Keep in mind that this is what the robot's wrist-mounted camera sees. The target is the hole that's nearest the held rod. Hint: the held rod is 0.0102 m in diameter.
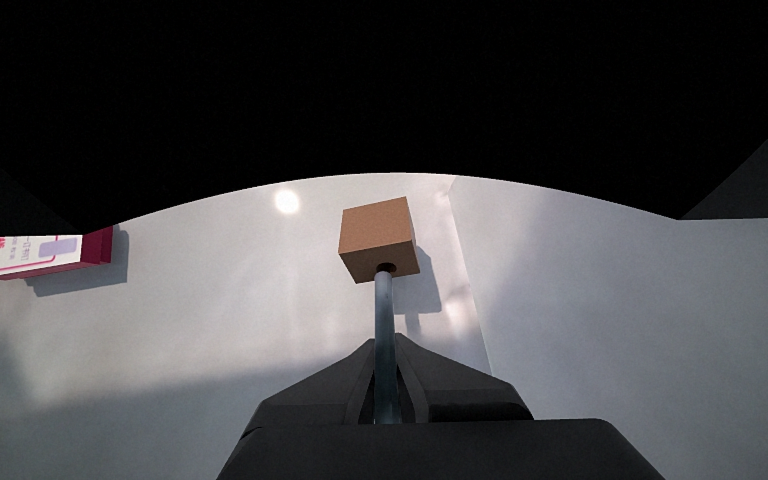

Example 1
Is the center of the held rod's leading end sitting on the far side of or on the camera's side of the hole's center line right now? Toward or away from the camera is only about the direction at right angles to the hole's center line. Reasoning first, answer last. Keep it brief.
Leading end at (383, 276), hole at (386, 268)
Gap along the axis ≈ 1.2 mm
Pushed straight in, it lands at (383, 274)
Its miss has a component of 5.4 px away from the camera
Scale that way ≈ 1.03 px/mm
Offset = 5.4 / 1.03 = 5.2 mm
Answer: Far side
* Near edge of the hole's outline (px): (386, 262)
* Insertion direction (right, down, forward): [-0.02, -0.73, 0.69]
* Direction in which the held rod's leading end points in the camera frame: [-0.02, -0.71, 0.71]
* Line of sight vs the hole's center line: 53°
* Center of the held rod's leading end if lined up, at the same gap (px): (386, 270)
